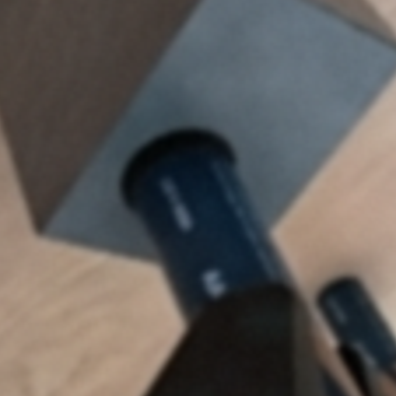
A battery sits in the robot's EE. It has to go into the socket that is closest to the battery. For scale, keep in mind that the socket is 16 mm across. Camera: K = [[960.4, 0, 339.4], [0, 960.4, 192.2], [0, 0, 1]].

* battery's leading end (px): [184, 187]
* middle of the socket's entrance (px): [179, 176]
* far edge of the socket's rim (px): [197, 213]
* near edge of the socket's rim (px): [159, 135]
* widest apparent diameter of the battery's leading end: 108 px
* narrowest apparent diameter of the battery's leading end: 75 px
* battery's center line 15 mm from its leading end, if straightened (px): [222, 265]
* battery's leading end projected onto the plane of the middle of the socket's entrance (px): [183, 185]

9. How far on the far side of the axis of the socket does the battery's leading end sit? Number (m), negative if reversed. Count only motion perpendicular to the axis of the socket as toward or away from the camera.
0.002

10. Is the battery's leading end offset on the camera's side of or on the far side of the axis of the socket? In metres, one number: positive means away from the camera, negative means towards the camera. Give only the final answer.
0.002
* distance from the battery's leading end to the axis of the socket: 0.002 m
